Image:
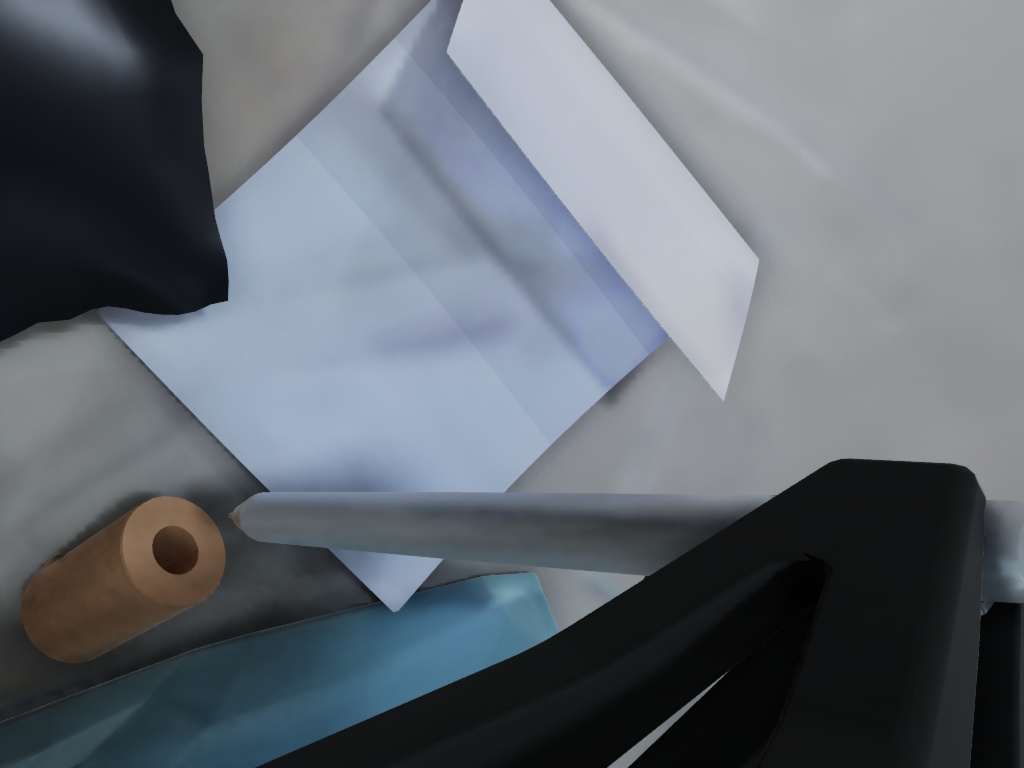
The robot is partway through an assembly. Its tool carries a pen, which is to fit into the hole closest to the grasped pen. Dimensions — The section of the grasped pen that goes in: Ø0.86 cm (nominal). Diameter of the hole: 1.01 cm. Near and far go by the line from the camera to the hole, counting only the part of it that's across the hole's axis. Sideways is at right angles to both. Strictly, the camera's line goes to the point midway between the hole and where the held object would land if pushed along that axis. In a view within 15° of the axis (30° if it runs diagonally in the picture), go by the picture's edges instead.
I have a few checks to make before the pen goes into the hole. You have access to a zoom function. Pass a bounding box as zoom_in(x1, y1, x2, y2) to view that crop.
zoom_in(70, 400, 350, 680)
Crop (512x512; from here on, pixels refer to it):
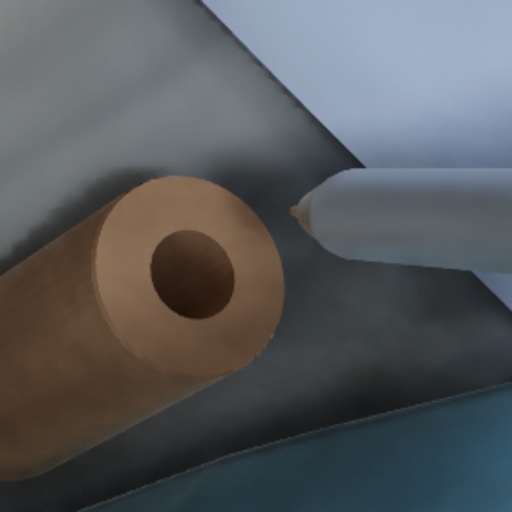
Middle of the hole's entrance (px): [193, 274]
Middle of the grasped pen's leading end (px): [293, 211]
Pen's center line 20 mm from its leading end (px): [395, 216]
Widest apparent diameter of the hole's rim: 93 px
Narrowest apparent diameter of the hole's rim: 80 px
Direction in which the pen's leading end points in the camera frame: [-0.65, 0.06, 0.76]
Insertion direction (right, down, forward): [-0.69, 0.39, 0.61]
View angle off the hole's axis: 34 degrees
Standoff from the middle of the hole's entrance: 30.8 mm
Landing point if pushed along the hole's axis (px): [136, 305]
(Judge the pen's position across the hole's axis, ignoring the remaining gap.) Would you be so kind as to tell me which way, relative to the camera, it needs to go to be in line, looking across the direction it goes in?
Away from the camera
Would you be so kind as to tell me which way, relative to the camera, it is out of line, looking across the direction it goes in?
Toward the camera
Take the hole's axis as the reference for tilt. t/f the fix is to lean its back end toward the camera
false
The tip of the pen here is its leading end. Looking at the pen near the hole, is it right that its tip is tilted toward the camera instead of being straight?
No
